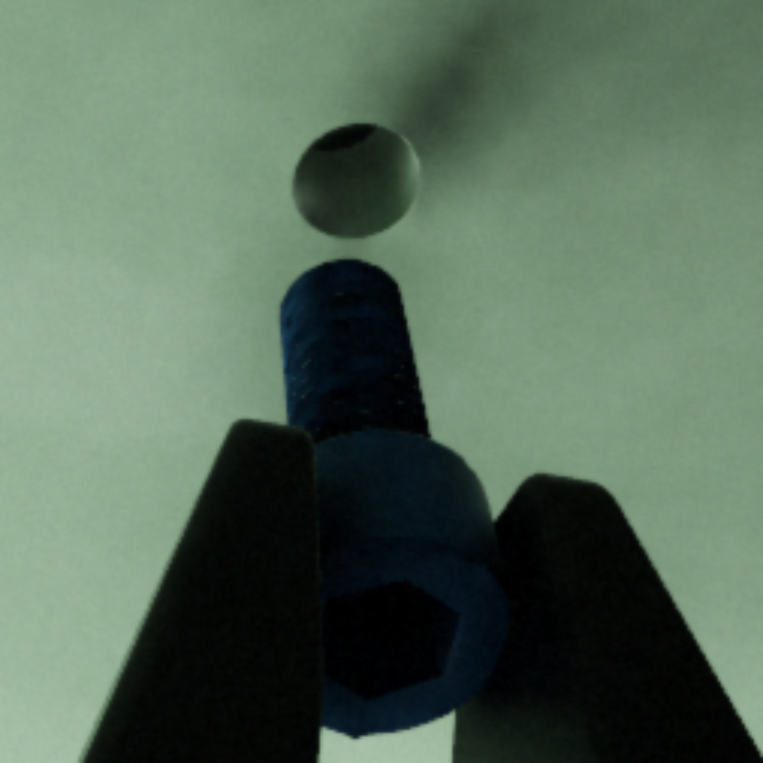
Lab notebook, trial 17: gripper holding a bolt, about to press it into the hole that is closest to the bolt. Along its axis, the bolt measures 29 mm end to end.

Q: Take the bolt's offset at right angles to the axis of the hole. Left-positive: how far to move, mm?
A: -3.4 mm
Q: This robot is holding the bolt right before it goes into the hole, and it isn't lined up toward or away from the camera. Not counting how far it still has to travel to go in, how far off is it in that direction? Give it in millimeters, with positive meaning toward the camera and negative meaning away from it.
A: -3.1 mm
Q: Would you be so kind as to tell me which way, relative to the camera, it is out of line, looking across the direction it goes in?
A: Away from the camera
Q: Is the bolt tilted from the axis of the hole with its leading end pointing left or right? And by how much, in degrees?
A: right, 4 degrees
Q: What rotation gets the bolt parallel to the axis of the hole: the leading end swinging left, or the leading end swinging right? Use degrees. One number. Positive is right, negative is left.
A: -4
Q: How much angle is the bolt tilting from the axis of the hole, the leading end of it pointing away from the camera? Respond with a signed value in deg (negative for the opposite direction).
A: 0
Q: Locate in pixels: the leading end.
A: (340, 306)
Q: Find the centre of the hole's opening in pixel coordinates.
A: (357, 182)
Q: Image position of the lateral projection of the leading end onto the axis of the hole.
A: (380, 252)
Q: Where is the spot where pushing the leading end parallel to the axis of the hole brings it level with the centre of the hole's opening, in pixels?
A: (322, 232)
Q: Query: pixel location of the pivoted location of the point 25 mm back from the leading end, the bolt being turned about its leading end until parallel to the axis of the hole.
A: (409, 577)
